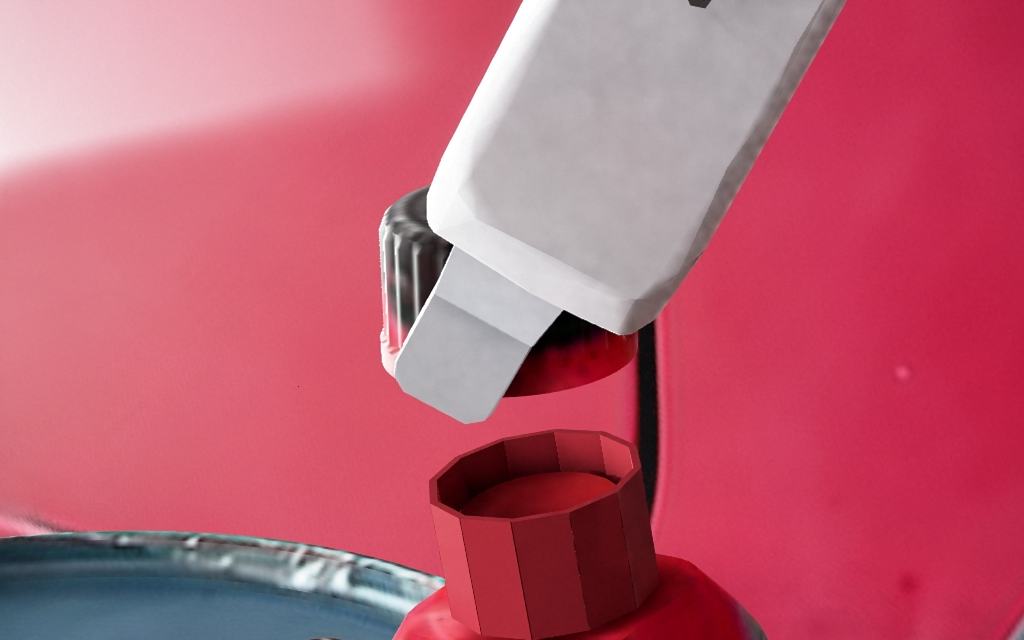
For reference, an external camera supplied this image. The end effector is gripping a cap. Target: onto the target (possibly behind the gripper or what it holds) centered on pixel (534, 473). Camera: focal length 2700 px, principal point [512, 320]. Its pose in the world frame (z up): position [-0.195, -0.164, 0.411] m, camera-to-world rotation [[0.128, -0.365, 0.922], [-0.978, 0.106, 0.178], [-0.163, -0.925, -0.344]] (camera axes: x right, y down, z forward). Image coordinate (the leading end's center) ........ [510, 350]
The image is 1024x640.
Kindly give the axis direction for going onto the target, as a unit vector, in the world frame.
[0.00, 0.00, -1.00]
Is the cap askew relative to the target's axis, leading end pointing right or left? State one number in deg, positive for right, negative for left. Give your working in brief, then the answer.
Leading end at [510, 350]
10 mm back along its center line: [506, 296]
If it were straight, that would be at [500, 297]
The difference has a component of 6.3 px right
At about 5.79 px/mm, that's 6.3 / 5.79 = 1.1 mm
Its upper end leans asin(1.1 / 10) = 6° that way, so its leading end points left
=> -6
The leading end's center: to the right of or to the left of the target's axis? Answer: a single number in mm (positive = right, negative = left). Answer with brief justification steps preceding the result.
Leading end at [510, 350], target at [534, 473]
Gap along the axis ≈ 23.1 mm
Pushed straight on, it lands at [531, 470]
Its miss has a component of 2.2 px left
Scale that way ≈ 5.67 px/mm
Offset = 2.2 / 5.67 = 0.4 mm
=> -0.4
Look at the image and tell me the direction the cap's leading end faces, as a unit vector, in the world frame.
[-0.02, 0.11, -0.99]
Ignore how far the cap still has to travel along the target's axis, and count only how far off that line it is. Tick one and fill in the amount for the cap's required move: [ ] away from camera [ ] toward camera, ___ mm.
Toward camera, 1.6 mm
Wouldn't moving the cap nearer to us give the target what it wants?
Yes
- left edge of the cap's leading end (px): [382, 359]
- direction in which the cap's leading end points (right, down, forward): [0.06, 0.94, 0.34]
